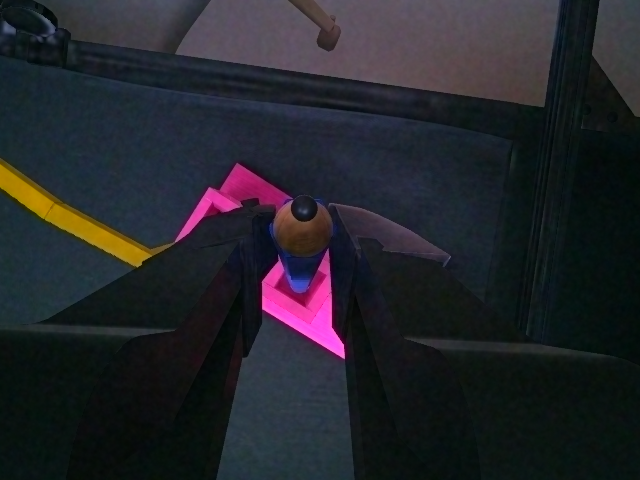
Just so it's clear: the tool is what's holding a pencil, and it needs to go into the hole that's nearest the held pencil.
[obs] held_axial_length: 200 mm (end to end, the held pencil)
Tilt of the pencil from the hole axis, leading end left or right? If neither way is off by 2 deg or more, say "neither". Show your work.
Leading end at (300, 283)
50 mm back along its center line: (300, 277)
If it were straight, that would be at (305, 299)
The difference has a component of 5.0 px left
At about 2.32 px/mm, that's 5.0 / 2.32 = 2.2 mm
Its rear end leans asin(2.2 / 50) = 3° that way, so its leading end points right
Final answer: right

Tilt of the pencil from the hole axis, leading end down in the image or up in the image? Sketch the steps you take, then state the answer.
Leading end at (300, 283)
50 mm back along its center line: (300, 277)
If it were straight, that would be at (305, 299)
The difference has a component of 22.2 px up in the image
At about 2.31 px/mm, that's 22.2 / 2.31 = 9.6 mm
Its rear end leans asin(9.6 / 50) = 11° that way, so its leading end points down in the image
Final answer: down

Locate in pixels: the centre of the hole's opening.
(300, 281)

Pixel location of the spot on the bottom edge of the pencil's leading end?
(300, 293)

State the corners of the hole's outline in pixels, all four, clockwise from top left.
(294, 256), (325, 275), (305, 306), (274, 287)

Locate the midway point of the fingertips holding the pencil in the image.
(302, 218)

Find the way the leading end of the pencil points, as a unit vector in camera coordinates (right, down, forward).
[-0.04, 0.14, 0.99]

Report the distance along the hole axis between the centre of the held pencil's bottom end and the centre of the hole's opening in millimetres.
Can't tell exactly from nearly end-on: probably 0 to 23 mm. A side view would help.

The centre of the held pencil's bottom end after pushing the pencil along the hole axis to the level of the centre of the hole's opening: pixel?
(299, 282)
